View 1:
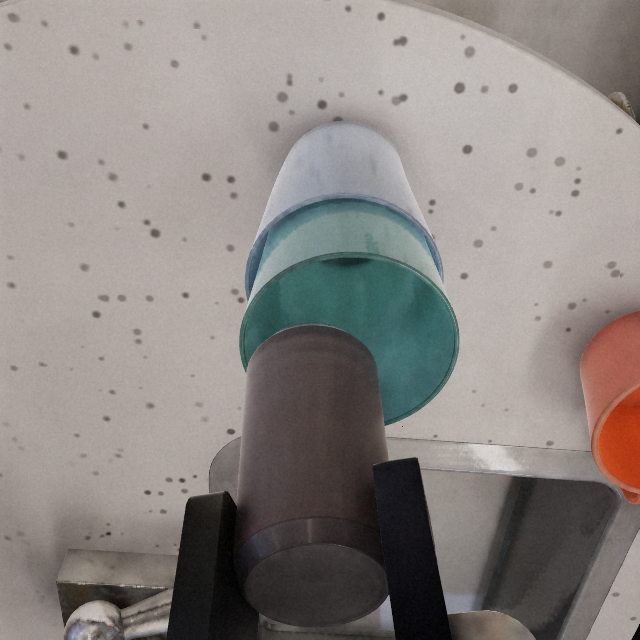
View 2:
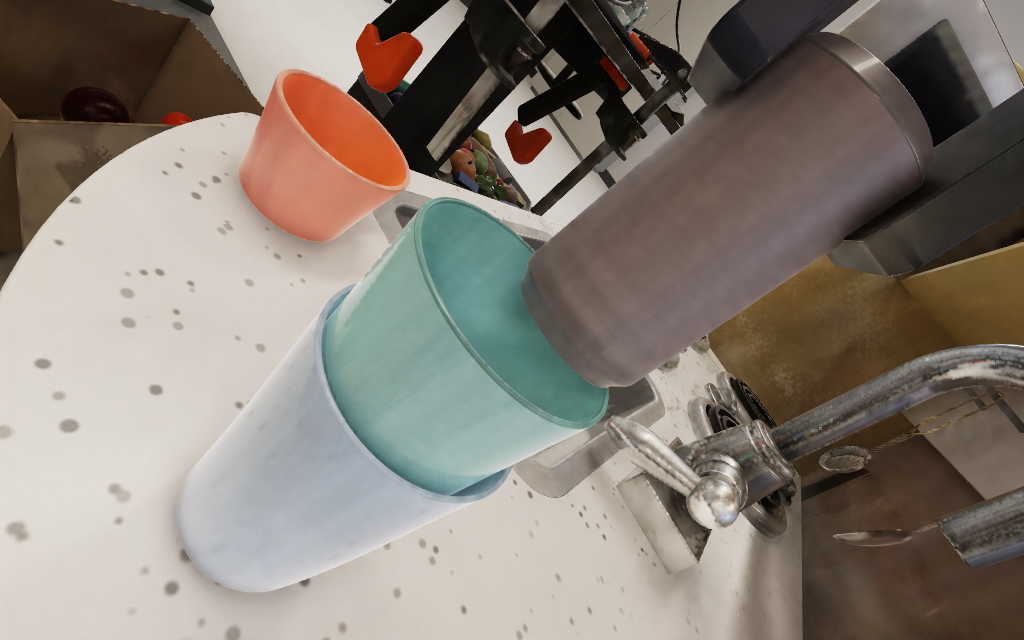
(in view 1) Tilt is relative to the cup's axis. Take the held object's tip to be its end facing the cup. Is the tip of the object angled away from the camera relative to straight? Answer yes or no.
no
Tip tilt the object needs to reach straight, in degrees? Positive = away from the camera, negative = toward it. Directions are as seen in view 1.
+4°
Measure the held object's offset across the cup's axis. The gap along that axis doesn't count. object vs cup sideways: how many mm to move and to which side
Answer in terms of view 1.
8.0 mm, right
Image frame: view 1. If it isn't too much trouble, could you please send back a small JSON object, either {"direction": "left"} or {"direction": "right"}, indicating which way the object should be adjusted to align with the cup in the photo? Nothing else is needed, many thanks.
{"direction": "right"}
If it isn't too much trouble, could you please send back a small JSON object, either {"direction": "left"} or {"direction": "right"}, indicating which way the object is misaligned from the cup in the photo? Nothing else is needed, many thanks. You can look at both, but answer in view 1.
{"direction": "left"}
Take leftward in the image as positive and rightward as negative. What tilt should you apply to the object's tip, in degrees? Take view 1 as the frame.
-2°
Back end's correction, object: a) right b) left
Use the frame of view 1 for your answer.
b
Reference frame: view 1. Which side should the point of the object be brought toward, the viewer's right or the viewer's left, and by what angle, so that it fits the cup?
The viewer's right, 2°
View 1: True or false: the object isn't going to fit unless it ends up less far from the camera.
True
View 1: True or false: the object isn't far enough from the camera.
False
